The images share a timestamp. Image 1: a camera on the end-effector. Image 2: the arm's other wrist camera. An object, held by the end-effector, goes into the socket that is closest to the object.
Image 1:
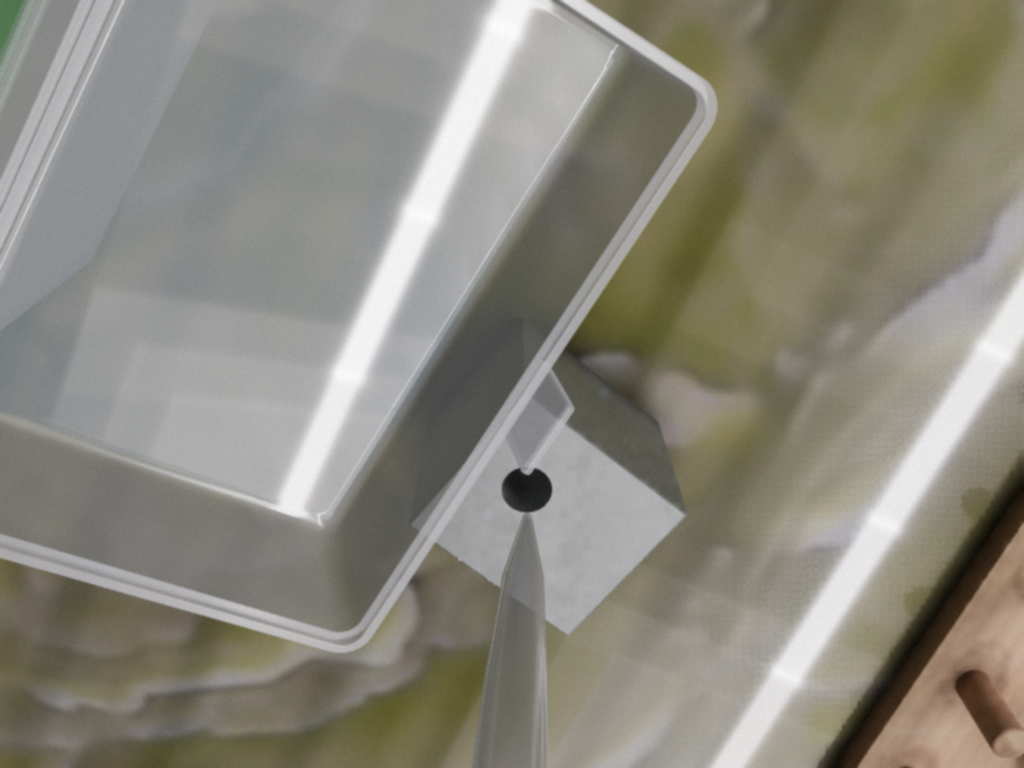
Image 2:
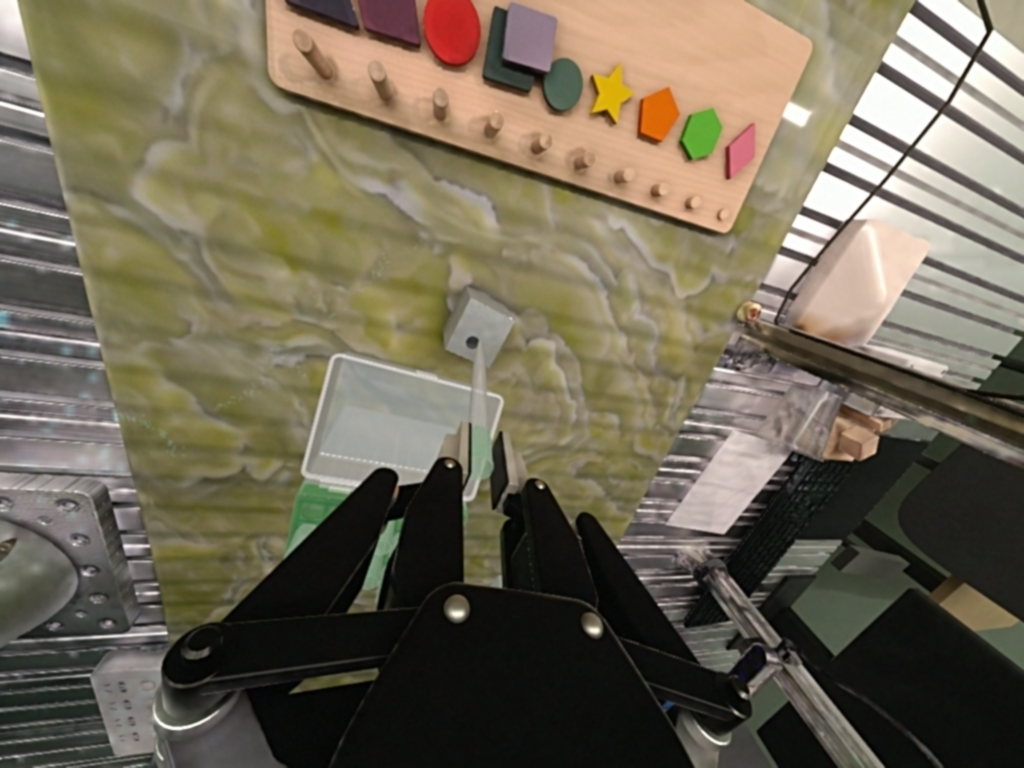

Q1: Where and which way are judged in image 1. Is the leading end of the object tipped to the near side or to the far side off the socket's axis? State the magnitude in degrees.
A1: 8° to the far side
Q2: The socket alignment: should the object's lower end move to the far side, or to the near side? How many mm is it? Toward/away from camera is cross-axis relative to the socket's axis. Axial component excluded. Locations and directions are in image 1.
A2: 6.1 mm to the near side
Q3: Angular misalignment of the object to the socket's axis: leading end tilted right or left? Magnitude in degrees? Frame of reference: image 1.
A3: 2° right
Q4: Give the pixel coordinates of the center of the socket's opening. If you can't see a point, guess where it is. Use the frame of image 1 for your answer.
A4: (526, 489)
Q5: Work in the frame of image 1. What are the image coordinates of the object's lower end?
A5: (527, 516)
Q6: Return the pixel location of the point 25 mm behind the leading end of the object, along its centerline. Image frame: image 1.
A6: (524, 558)
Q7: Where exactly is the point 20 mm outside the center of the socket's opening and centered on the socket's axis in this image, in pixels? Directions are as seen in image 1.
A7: (527, 532)
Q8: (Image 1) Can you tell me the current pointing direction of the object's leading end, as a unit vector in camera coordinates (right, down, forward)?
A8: [0.04, -0.23, 0.97]
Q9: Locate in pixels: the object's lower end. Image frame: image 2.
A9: (479, 341)
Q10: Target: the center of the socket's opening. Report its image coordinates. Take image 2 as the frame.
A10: (472, 342)
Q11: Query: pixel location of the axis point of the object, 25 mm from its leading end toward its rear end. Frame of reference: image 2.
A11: (479, 353)
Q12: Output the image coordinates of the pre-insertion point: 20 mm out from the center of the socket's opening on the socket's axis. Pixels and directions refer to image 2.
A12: (475, 350)
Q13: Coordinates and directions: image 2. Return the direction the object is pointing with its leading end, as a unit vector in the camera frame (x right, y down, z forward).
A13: [-0.08, -0.50, 0.86]
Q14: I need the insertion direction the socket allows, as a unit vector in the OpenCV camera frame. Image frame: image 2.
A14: [-0.20, -0.44, 0.88]
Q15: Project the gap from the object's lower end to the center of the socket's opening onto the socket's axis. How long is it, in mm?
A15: 1.3 mm
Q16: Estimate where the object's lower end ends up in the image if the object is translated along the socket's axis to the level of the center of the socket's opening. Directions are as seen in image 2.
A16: (479, 340)
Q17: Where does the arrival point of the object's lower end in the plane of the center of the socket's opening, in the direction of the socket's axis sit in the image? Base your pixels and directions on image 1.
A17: (527, 513)
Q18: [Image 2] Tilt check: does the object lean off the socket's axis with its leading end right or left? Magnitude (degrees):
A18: 8° right
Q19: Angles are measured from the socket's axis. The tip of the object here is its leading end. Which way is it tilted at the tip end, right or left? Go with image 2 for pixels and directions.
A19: right
